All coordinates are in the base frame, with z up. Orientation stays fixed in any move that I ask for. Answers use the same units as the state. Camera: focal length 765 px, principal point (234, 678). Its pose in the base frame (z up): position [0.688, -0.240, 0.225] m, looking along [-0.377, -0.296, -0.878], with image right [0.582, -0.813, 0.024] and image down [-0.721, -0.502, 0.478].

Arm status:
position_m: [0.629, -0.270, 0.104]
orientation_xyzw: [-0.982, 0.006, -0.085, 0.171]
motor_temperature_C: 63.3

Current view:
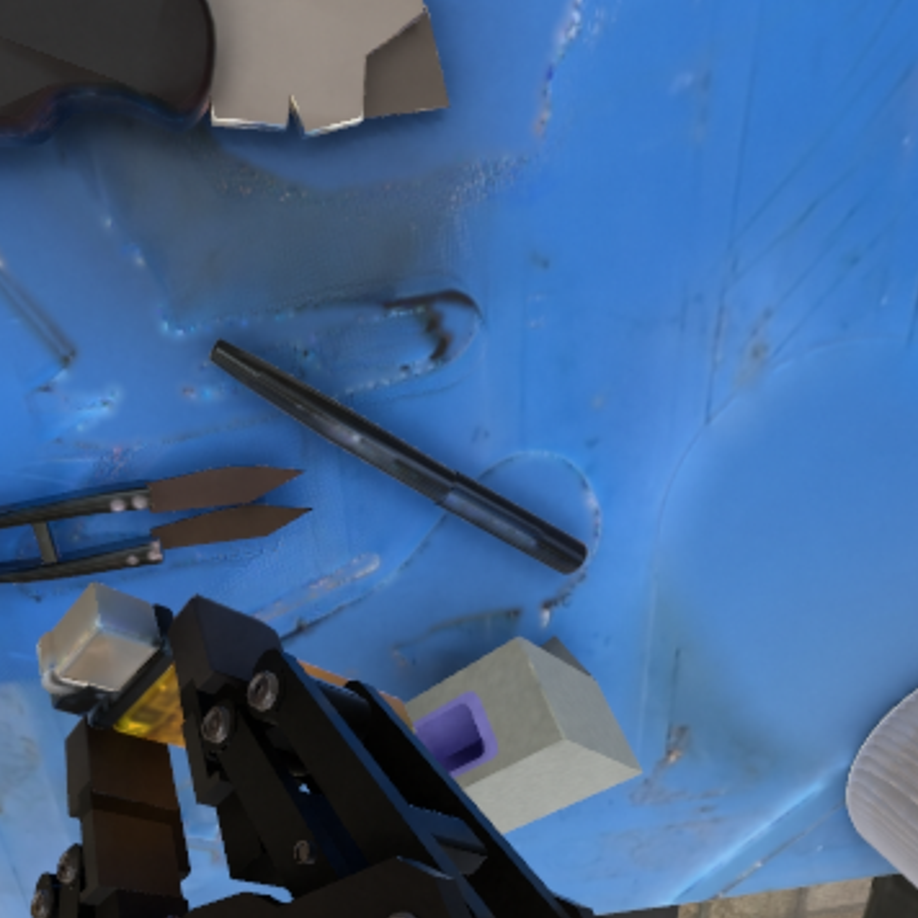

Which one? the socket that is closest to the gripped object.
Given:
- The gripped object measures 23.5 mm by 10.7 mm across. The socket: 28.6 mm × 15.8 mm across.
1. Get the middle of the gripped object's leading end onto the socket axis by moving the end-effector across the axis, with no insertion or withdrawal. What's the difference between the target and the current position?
[-0.002, 0.004, -0.008]
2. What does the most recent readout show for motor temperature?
63.3 C
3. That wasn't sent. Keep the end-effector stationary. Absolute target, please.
[0.629, -0.270, 0.104]
